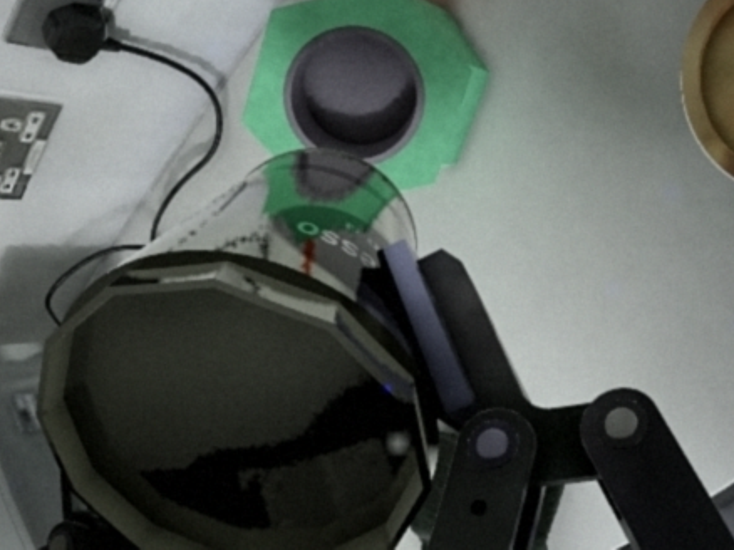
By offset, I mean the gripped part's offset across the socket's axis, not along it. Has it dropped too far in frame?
Yes
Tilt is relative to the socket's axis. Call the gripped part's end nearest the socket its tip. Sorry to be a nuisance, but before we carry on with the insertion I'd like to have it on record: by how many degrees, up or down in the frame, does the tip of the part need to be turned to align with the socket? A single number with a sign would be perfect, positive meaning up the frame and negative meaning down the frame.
+6°
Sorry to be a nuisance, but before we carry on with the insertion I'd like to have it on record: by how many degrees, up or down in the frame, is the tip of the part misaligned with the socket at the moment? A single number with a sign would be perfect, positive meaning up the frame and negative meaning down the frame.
-6°
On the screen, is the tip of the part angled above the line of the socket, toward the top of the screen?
No
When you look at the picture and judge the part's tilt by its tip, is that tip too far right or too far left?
The tip is too far left.
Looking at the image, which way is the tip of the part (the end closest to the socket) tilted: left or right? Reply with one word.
left
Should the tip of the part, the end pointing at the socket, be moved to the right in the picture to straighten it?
Yes
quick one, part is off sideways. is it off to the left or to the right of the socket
to the right
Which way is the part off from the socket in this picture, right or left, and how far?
Right, 4.3 mm
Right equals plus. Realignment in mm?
-4.3 mm
